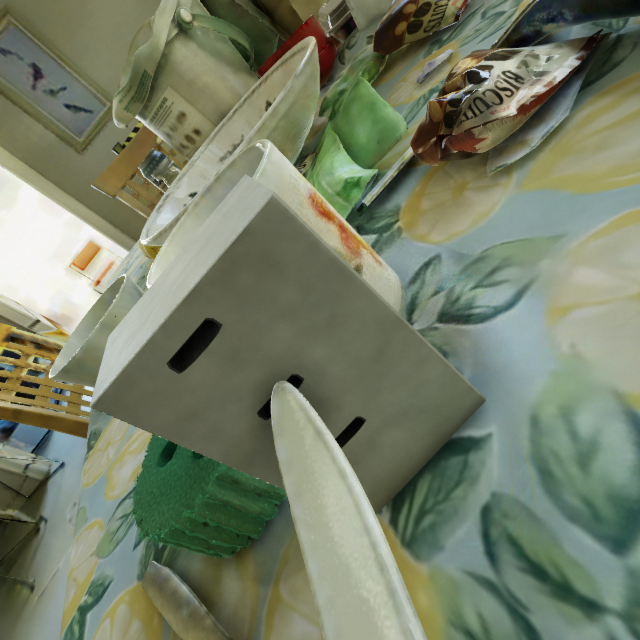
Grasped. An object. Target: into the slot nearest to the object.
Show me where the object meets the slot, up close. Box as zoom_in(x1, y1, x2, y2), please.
zoom_in(150, 300, 380, 530)
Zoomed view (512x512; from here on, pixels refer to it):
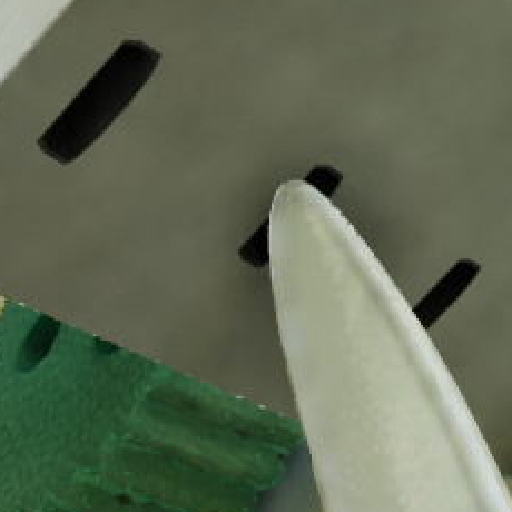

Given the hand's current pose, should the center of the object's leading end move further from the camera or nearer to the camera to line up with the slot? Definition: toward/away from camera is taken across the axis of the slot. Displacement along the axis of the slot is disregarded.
Further

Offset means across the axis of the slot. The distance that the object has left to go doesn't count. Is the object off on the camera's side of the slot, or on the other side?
the camera's side

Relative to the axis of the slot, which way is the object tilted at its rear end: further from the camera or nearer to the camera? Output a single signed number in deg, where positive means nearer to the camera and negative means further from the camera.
-1.3

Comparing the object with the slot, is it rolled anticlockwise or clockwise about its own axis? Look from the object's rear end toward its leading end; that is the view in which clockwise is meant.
Clockwise

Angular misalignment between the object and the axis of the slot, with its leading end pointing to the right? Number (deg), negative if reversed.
1.4

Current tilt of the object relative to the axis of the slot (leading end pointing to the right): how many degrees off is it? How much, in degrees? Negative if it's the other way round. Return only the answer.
1.4

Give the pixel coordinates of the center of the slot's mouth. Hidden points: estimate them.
(291, 216)

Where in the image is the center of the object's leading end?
(285, 186)

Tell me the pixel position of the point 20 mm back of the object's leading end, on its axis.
(331, 305)

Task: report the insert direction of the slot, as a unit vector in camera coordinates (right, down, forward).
[-0.33, -0.42, 0.84]

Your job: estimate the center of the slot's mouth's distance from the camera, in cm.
11.0 cm

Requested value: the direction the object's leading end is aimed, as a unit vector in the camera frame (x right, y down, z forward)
[-0.32, -0.45, 0.84]

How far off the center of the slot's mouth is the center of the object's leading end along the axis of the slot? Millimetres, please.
2.5 mm
